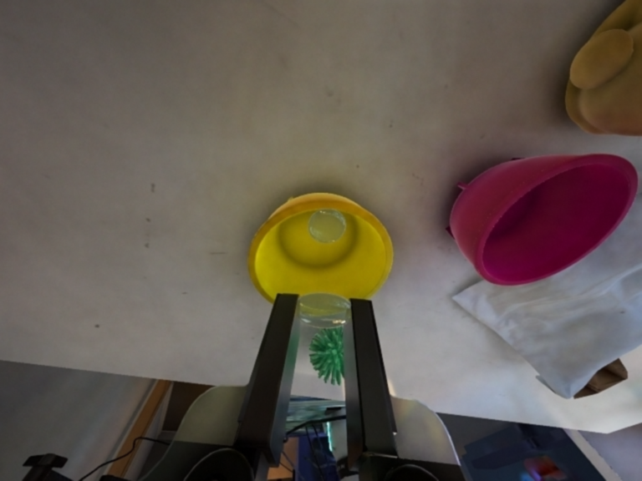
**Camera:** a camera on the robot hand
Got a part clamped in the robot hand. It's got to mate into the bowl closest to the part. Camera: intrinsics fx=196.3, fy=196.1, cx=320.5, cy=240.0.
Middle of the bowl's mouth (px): (322, 269)
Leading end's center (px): (324, 302)
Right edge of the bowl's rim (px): (386, 261)
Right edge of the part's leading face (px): (352, 303)
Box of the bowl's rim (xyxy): [255, 209, 386, 312]
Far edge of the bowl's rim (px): (327, 312)
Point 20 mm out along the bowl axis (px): (327, 309)
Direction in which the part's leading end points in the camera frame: [0.07, -0.77, 0.63]
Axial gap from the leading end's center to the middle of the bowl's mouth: 15 mm
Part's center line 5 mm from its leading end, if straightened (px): (325, 313)
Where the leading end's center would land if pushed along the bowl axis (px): (320, 273)
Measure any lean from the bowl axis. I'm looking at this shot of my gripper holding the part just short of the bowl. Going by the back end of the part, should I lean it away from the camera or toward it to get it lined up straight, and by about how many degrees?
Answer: Toward the camera, 19°
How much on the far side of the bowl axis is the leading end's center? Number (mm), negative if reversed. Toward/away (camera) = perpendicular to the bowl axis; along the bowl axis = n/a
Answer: +2
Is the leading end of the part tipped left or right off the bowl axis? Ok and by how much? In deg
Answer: Right, 10°
